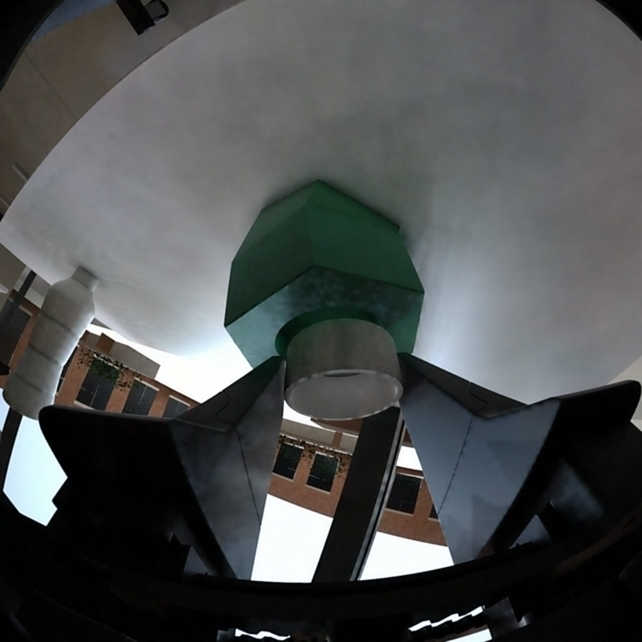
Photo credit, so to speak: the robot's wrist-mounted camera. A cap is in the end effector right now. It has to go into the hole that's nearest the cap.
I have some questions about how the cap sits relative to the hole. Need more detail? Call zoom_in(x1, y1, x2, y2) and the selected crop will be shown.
zoom_in(200, 180, 450, 430)
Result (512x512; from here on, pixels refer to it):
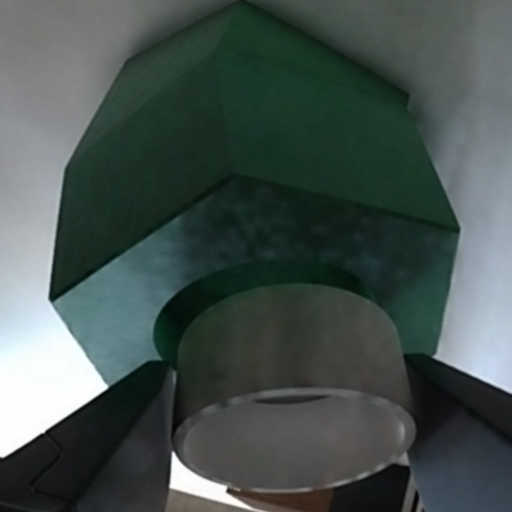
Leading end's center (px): [289, 347]
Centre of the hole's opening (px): [266, 333]
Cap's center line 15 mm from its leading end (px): [293, 424]
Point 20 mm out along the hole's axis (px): [281, 436]
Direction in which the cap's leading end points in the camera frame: [-0.01, -0.78, 0.62]
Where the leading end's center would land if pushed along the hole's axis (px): [286, 328]
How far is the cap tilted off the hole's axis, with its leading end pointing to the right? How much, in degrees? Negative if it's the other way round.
5.0
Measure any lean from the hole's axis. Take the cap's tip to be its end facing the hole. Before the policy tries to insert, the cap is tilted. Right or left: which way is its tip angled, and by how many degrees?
Right, 5.0 degrees
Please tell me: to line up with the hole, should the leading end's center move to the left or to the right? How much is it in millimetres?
Left, 3 mm
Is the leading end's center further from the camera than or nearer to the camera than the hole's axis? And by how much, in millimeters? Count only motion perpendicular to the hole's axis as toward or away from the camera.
Nearer, 1 mm
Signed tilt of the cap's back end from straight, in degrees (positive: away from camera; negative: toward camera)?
-2.0°
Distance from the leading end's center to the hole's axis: 4 mm
